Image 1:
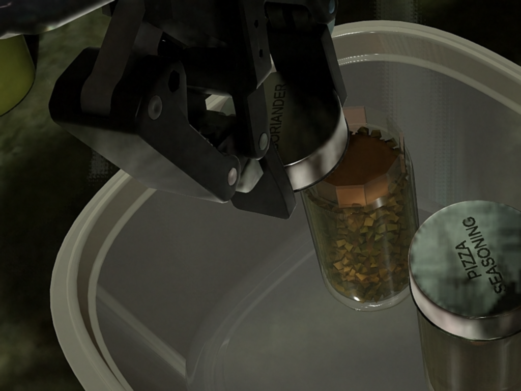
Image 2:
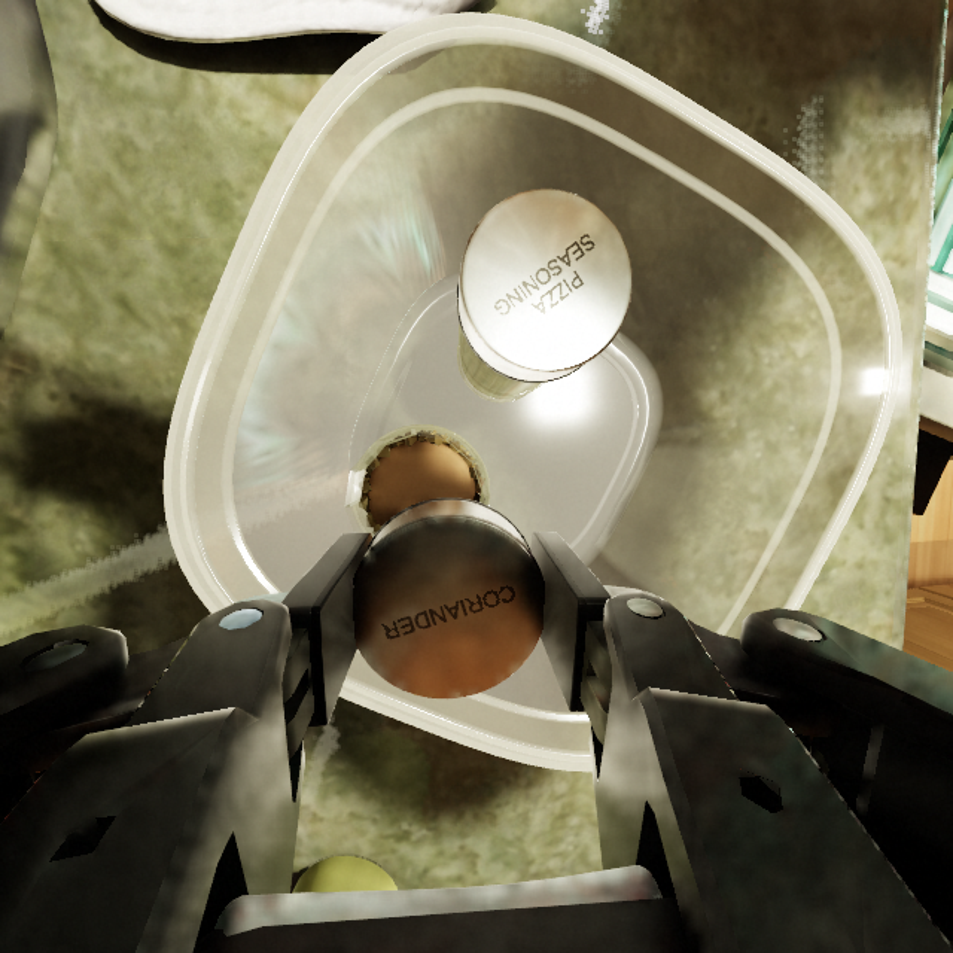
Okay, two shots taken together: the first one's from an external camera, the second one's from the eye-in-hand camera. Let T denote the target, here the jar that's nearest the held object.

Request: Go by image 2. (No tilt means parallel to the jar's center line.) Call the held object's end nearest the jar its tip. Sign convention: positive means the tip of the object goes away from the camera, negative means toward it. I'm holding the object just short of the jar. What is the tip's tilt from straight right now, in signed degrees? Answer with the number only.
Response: -3
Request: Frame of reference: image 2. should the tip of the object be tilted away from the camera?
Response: yes
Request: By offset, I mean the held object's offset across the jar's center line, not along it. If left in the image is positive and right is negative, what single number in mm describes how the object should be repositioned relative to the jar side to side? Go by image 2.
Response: +11.8 mm
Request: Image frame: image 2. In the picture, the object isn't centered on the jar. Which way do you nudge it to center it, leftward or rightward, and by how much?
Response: Leftward, 11.8 mm
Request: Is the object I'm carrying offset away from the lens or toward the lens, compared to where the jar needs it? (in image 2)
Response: It's offset away from the lens.
